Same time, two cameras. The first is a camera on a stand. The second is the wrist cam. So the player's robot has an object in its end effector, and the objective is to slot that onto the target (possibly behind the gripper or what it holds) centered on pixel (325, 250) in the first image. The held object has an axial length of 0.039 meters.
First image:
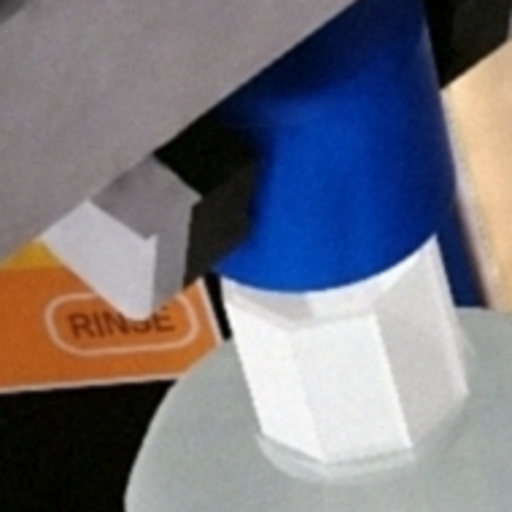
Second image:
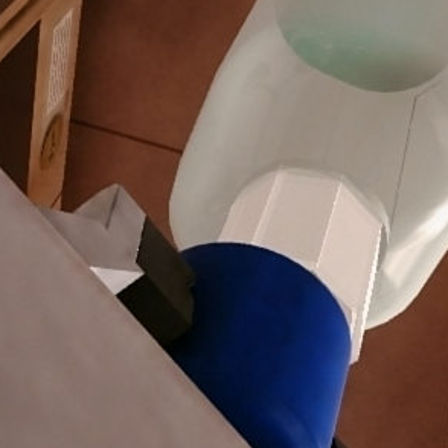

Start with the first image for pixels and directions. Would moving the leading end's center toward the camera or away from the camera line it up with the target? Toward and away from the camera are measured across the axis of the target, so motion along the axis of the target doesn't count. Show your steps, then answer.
The first image: leading end at [319, 201], target at [325, 250]
The second image: leading end at [244, 329], target at [278, 320]
Let g be the gap along the axis, d the offset away from the first image's camera, and s the offset to the right in the first image
s ≈ 0.8 mm
In the first image it looks 5.1 mm out along the axis: 0.75 g + 0.66 d = 5.1
In the second image it looks -4.0 mm across the axis (right is positive): -0.95 d - 0.31 s = -4.0
Solving: g = 3.3 mm, d = 3.9 mm
Final answer: toward
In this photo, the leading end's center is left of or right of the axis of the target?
right
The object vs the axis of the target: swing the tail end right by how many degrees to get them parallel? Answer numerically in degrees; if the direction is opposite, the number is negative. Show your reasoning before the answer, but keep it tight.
Leading end at [319, 201]
10 mm back along its center line: [303, 128]
If it were straight, that would be at [299, 130]
The difference has a component of 4.0 px right
At about 9.78 px/mm, that's 4.0 / 9.78 = 0.4 mm
Its tail end leans asin(0.4 / 10) = 2° that way, so its leading end points left
Final answer: -2
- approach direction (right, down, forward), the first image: [0.19, 0.74, 0.64]
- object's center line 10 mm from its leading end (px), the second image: [225, 379]
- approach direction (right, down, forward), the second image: [0.26, -0.53, 0.81]
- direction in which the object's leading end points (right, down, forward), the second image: [0.26, -0.49, 0.83]
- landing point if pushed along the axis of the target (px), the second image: [249, 313]
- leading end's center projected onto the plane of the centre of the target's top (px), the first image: [326, 224]
